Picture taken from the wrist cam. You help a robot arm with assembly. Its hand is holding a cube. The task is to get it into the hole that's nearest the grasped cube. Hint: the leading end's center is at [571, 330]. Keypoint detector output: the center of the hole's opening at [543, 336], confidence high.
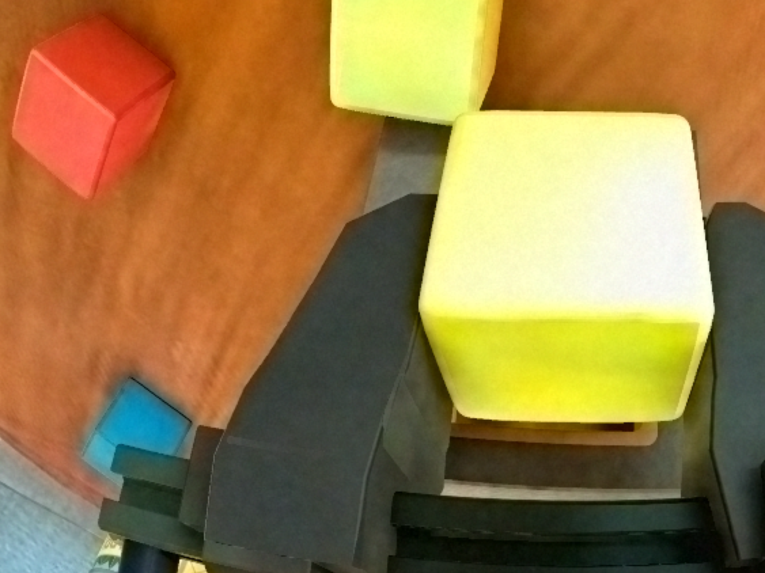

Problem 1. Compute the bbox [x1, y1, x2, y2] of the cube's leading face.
[457, 245, 682, 424]
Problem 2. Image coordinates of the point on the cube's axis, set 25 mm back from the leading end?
[567, 222]
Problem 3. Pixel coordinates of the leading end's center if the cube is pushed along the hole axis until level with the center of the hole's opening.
[571, 369]
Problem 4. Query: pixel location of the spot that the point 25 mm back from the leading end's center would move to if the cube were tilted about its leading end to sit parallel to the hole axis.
[570, 247]
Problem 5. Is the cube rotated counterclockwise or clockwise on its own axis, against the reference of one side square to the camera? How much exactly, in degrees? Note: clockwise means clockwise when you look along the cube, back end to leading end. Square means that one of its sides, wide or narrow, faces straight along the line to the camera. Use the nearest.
clockwise, 3°
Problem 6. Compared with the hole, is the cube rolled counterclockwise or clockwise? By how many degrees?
counterclockwise, 1°
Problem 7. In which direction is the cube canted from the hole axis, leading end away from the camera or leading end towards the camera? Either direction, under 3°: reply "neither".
towards
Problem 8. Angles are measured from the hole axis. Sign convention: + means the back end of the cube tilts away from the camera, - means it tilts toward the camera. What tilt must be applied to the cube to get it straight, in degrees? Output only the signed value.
-8
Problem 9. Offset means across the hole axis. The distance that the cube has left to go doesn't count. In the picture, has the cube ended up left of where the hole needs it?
No
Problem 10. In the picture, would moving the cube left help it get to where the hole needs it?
Yes
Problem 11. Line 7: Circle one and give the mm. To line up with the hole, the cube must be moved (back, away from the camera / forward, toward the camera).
Back, away from the camera, 6.3 mm
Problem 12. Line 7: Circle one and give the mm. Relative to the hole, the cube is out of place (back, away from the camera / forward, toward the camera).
Forward, toward the camera, 6.3 mm
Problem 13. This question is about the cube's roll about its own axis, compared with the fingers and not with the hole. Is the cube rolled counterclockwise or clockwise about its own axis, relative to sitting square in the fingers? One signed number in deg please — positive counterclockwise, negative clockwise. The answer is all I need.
-1
